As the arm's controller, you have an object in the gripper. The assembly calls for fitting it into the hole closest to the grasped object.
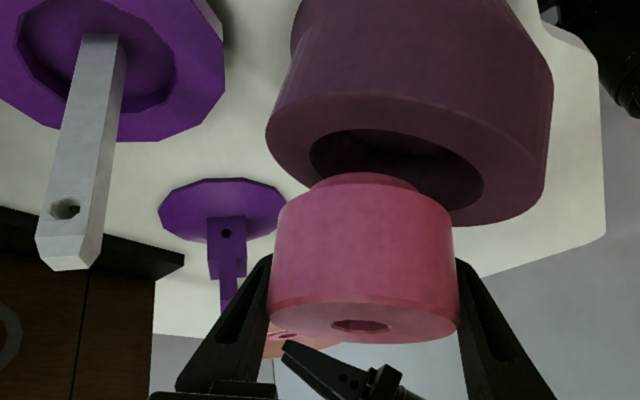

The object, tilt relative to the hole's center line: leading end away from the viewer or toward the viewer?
Away

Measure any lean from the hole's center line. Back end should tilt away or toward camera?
away

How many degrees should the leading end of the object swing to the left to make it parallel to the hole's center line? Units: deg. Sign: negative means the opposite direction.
-12

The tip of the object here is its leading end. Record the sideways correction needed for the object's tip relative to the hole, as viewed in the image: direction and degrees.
Right, 12°

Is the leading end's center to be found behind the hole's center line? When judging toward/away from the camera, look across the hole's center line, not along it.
Yes

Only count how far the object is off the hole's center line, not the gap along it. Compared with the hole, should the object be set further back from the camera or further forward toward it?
Further forward

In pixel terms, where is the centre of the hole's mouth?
[391, 177]

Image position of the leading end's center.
[363, 203]

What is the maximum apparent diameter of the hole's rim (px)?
179

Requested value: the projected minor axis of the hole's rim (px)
75

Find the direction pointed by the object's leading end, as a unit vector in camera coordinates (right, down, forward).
[0.07, -0.87, 0.49]

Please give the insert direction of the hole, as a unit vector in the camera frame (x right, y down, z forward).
[0.28, -0.90, 0.32]

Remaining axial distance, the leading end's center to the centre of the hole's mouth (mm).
11.3 mm

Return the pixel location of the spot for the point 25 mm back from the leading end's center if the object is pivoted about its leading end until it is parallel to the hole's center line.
[349, 254]

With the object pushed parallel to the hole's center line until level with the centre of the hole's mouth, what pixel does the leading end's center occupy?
[369, 181]
